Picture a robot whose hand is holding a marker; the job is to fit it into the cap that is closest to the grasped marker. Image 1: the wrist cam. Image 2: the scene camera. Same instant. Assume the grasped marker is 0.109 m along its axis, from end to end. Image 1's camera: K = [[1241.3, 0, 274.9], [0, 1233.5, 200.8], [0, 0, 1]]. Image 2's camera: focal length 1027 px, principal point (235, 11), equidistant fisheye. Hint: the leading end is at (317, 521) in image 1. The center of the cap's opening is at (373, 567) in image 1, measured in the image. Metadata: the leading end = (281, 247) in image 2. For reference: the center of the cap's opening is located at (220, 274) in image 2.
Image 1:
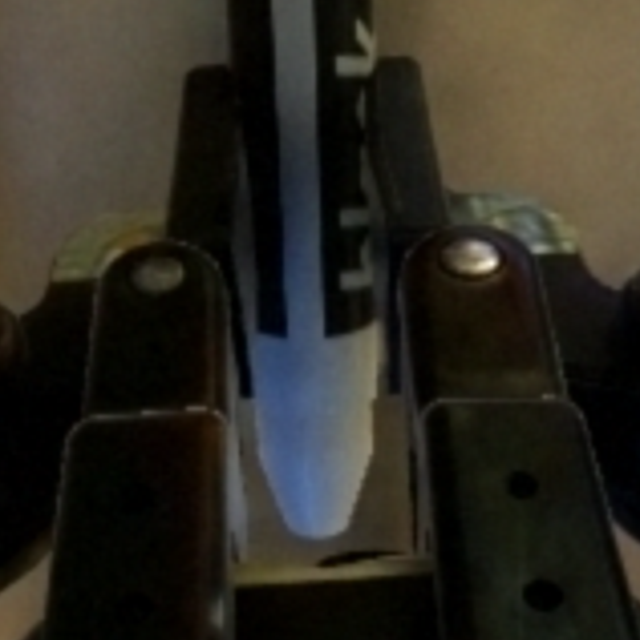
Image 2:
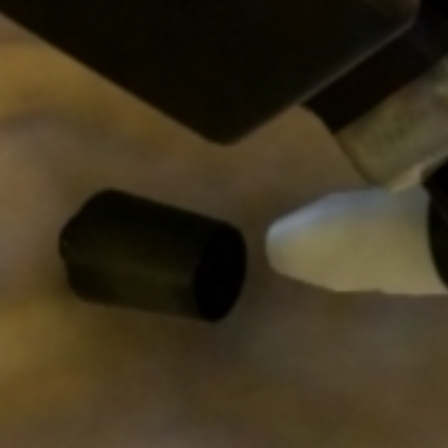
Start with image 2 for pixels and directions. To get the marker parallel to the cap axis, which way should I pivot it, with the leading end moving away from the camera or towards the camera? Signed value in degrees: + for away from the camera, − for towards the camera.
-8

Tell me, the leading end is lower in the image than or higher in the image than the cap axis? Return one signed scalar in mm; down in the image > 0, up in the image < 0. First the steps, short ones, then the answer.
Leading end at (281, 247), cap at (220, 274)
Gap along the axis ≈ 6.6 mm
Pushed straight in, it lands at (244, 239)
Its miss has a component of 38.2 px up in the image
Scale that way ≈ 6.5 px/mm
Offset = 38.2 / 6.5 = 5.9 mm
Answer: -5.9

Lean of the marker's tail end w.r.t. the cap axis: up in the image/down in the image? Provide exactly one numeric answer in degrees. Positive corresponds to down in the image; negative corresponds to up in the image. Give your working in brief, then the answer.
Leading end at (281, 247)
20 mm back along its center line: (398, 237)
If it were straight, that would be at (403, 269)
The difference has a component of 30.2 px up in the image
At about 6.98 px/mm, that's 30.2 / 6.98 = 4.3 mm
Its tail end leans asin(4.3 / 20) = 12° that way, so its leading end points down in the image
Answer: -12

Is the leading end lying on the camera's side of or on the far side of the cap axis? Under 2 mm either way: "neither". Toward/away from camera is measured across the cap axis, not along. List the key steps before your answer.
Image 2: leading end at (281, 247), cap at (220, 274)
Image 1: leading end at (317, 521), cap at (373, 567)
Let g be the gap along the axis, d the offset away from image 2's camera, and s the offset downward in image 2
s ≈ -5.9 mm
In image 2 it looks 8.0 mm out along the axis: 0.86 g + 0.5 d + 0.01 s = 8.0
In image 1 it looks -7.2 mm across the axis (right is positive): -0.85 d + 0.53 s = -7.2
Solving: g = 6.6 mm, d = 4.8 mm
Answer: far side
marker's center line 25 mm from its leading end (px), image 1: (311, 341)
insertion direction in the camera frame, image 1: [0.02, 1.00, 0.00]
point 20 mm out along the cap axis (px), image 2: (340, 299)
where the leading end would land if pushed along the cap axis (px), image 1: (318, 572)
